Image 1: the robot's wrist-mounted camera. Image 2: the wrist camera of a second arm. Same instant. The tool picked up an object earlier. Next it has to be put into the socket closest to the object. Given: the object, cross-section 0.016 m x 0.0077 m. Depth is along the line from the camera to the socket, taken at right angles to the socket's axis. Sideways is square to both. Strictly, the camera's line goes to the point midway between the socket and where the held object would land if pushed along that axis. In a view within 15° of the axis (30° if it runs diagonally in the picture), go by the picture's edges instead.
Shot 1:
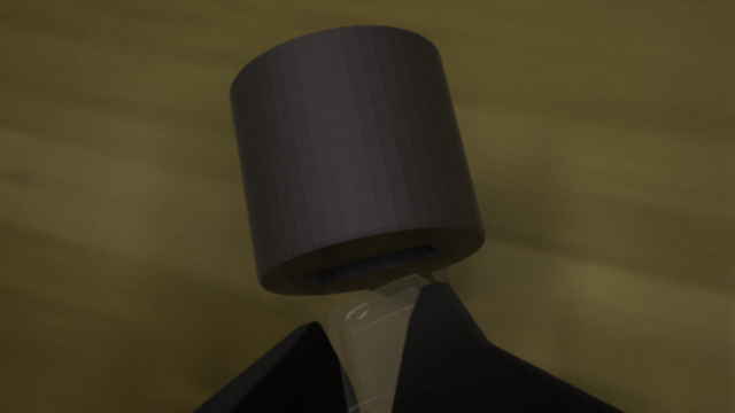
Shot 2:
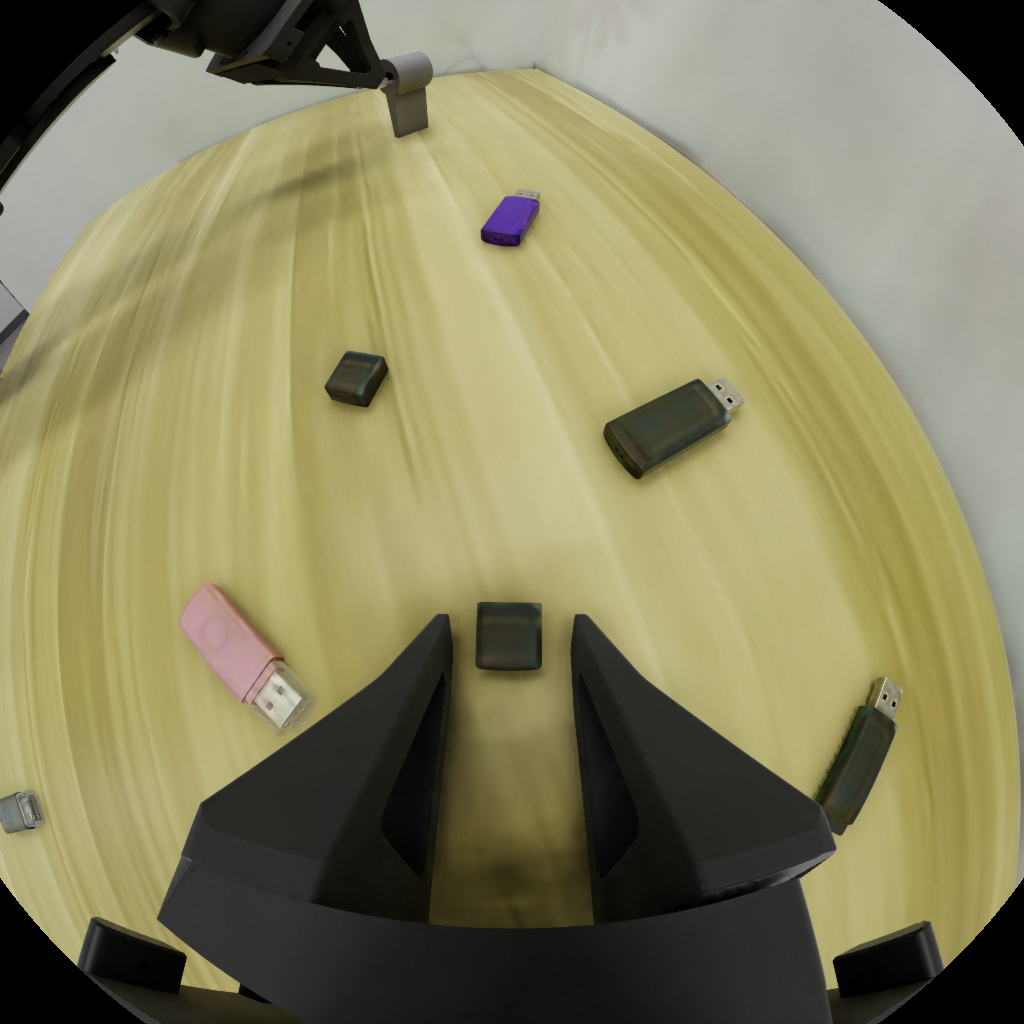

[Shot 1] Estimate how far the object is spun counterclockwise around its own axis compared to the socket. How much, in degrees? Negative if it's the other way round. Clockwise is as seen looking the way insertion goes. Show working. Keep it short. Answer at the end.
Across its leading end, its midline runs from [336, 319] to [425, 275]
Matched to the socket, that would run from [329, 314] to [431, 280]
So it's rolled about 15° counterclockwise
Final answer: 15
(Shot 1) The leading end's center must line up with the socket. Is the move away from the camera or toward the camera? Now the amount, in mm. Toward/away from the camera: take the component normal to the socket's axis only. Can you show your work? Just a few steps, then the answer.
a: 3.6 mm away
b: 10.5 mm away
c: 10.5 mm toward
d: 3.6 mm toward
Shot 1: leading end at [379, 297], socket at [373, 265]
Shot 2: leading end at [382, 83], socket at [386, 77]
Let g be the gap along the axis, d the offset away from shot 1's camera, and s the offset to the right in shot 1
s ≈ 0.0 mm
In shot 1 it looks 4.7 mm out along the axis: 0.97 g + 0.23 d = 4.7
In shot 2 it looks 3.3 mm across the axis (down is positive): 0.91 d + 0.42 s = 3.3
Solving: g = 4.0 mm, d = 3.6 mm
Final answer: d
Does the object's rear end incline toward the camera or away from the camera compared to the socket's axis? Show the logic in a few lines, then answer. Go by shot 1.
If it were straight, the object would be seen about 79° from end-on
It's seen about 64° from end-on
Its rear end leans 79 - 64 = 15° toward the camera, so its leading end points away from the camera
Final answer: Toward
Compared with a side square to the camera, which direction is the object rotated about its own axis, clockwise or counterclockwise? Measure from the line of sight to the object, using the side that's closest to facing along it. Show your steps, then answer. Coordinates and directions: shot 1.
Across its leading end, its midline runs from [336, 319] to [425, 275]
Square to the camera, that would run from [326, 310] to [433, 285]
So it's rolled about 27° counterclockwise
Final answer: Counterclockwise
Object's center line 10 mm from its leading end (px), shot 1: [394, 363]
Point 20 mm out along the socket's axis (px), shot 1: [403, 411]
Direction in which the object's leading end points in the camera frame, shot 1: [-0.19, -0.81, 0.55]
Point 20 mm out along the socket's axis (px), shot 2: [362, 85]
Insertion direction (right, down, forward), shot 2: [0.70, -0.67, 0.25]
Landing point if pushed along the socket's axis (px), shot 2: [386, 81]
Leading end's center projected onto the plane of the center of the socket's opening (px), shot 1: [374, 270]
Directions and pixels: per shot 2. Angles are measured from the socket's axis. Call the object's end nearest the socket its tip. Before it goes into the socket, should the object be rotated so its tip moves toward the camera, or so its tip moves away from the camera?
It should be rotated so its tip moves toward the camera.
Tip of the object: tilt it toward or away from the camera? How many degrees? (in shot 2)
Toward, 8°
